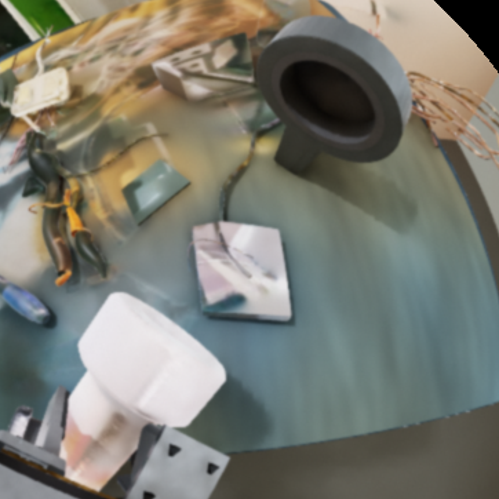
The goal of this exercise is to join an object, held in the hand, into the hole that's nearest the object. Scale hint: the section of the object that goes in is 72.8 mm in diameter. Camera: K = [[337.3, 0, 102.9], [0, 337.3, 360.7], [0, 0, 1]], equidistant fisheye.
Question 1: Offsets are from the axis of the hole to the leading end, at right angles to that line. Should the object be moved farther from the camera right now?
Yes
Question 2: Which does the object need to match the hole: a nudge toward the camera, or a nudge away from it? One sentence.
It needs a nudge away from the camera.
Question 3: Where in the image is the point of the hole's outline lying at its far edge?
(310, 129)
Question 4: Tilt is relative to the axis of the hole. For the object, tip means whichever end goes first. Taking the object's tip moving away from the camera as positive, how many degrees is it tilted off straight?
-6.7°
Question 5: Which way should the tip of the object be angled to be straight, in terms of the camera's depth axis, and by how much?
Away from the camera, 6.7°
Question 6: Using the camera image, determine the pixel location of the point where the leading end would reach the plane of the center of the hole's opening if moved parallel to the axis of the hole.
(335, 91)
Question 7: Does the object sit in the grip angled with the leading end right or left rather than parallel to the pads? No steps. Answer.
right
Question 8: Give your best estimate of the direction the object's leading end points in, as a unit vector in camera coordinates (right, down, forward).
[0.55, -0.78, -0.31]
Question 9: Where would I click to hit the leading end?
(173, 330)
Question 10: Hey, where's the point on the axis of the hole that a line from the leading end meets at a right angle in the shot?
(172, 329)
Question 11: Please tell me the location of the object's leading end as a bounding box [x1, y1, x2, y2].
[116, 290, 226, 374]
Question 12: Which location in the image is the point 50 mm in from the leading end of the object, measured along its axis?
(118, 403)
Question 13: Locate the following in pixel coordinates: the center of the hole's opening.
(326, 104)
